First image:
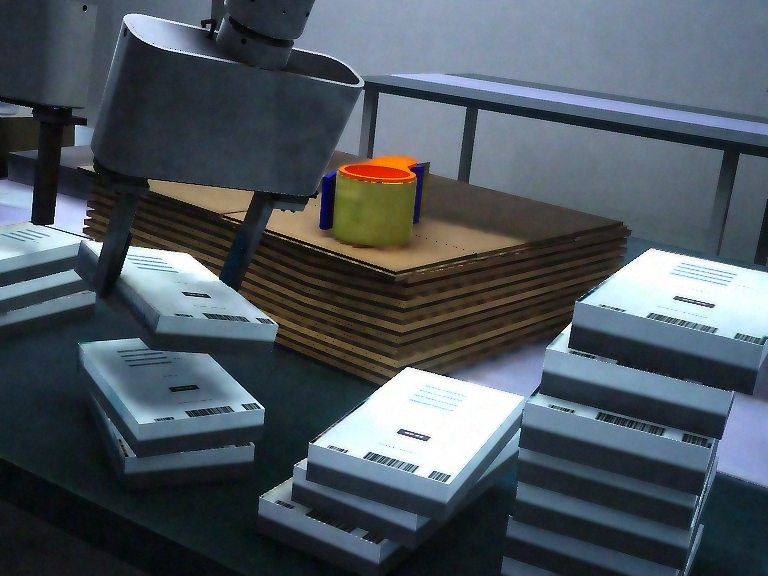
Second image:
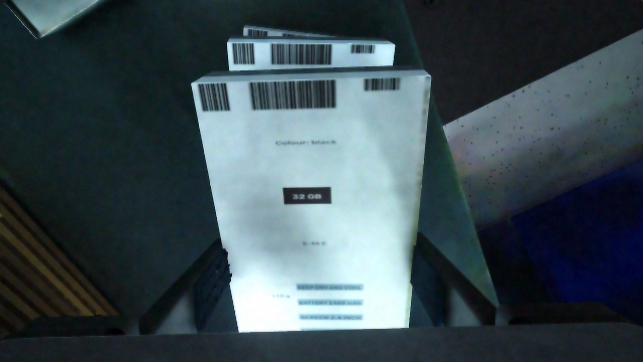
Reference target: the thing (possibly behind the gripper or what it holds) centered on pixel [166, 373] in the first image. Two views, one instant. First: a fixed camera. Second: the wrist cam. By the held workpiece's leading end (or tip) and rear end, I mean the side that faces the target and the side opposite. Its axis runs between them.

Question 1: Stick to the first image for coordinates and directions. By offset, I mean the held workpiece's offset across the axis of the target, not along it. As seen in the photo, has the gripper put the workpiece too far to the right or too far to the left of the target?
It has put it too far to the left.
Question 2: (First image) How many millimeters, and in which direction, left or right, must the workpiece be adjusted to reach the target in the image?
1 mm, right
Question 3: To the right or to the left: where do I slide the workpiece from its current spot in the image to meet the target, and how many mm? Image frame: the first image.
To the right, 1 mm
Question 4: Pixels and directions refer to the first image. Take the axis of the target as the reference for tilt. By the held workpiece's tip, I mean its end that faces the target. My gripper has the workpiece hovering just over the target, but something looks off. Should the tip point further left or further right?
Further right.
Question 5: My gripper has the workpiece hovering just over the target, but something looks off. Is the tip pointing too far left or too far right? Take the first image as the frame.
Too far left.
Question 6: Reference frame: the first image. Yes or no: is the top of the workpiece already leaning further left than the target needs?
no
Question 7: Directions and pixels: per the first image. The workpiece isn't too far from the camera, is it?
Yes, it is.
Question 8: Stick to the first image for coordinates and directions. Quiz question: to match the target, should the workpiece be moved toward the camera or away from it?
Toward it
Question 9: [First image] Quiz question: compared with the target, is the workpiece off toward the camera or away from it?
Away from it
